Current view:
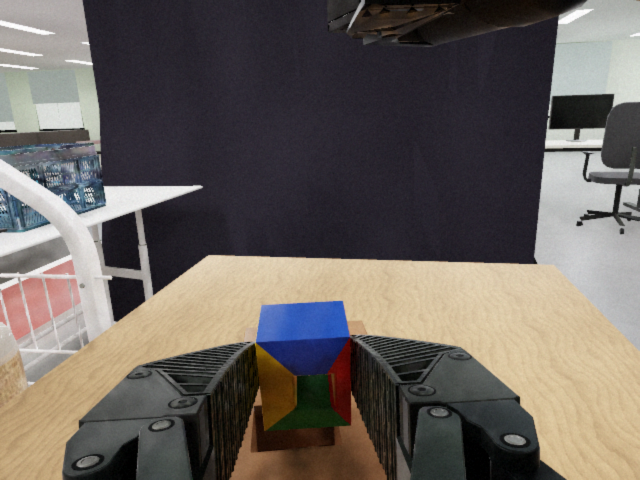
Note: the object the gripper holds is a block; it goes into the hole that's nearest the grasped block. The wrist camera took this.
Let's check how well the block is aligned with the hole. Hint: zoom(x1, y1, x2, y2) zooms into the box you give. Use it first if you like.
zoom(160, 220, 420, 480)
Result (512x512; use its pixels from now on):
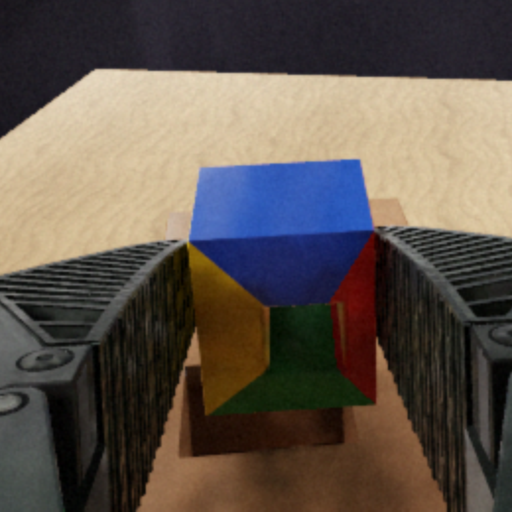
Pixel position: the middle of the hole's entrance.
[266, 401]
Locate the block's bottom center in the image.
[290, 363]
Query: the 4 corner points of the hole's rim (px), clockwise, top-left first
[185, 365], [341, 353], [359, 442], [177, 458]
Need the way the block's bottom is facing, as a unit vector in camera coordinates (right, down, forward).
[0.04, 0.93, 0.36]
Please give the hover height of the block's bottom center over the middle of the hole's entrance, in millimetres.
8.7 mm
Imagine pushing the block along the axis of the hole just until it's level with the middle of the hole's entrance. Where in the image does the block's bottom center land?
[291, 402]
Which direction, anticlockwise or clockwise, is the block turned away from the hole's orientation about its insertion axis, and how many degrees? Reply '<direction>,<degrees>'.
clockwise,3
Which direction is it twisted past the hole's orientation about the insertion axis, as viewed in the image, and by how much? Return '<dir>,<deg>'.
clockwise,3
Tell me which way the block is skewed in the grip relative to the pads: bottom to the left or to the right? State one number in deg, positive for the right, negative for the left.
1
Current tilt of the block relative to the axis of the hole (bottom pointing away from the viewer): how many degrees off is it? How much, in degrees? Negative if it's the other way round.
5
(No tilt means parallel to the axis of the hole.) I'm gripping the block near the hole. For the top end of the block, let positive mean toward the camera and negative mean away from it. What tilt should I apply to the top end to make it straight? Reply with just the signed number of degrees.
-5
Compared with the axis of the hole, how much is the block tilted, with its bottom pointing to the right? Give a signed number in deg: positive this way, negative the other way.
1
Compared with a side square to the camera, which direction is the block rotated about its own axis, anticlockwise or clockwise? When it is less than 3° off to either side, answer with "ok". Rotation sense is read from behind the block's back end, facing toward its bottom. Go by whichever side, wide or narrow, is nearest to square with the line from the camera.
ok
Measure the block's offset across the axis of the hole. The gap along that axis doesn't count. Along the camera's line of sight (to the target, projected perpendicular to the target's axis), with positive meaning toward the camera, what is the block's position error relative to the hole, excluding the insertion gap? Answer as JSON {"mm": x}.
{"mm": 0.9}
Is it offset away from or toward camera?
Toward
